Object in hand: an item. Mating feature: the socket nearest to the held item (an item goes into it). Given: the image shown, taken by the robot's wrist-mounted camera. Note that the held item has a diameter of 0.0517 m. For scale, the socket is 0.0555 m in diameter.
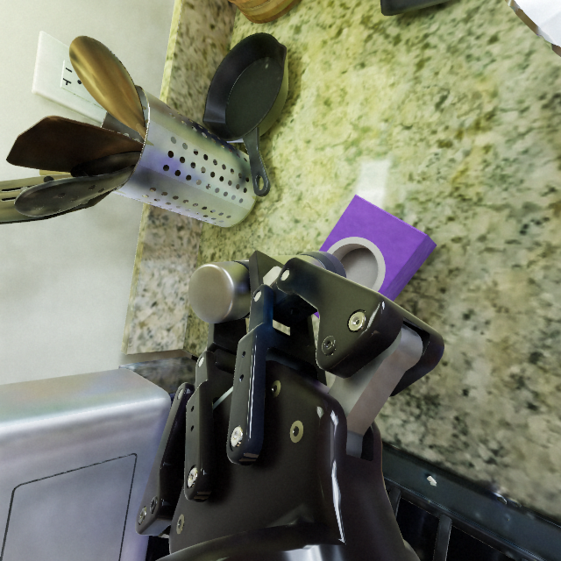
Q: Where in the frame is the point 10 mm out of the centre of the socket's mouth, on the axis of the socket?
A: (346, 269)
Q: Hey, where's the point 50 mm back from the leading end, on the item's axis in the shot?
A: (293, 283)
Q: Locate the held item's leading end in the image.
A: (319, 280)
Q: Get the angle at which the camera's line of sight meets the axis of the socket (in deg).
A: 24.2 degrees
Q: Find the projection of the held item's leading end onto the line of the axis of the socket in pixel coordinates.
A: (330, 265)
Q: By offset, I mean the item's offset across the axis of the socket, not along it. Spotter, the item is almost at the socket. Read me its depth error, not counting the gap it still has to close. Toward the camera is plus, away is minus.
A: -7.3 mm
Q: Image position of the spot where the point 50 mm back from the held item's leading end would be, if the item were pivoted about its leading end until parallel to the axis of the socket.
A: (287, 274)
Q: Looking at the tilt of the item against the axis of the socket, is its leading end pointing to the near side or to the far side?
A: far side
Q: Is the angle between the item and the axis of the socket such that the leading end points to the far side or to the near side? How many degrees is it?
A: far side, 7.8 degrees
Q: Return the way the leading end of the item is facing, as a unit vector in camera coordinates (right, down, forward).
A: [0.50, -0.05, 0.86]
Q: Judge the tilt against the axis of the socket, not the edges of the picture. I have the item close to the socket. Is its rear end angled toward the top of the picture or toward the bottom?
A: Bottom
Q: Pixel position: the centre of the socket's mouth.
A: (350, 270)
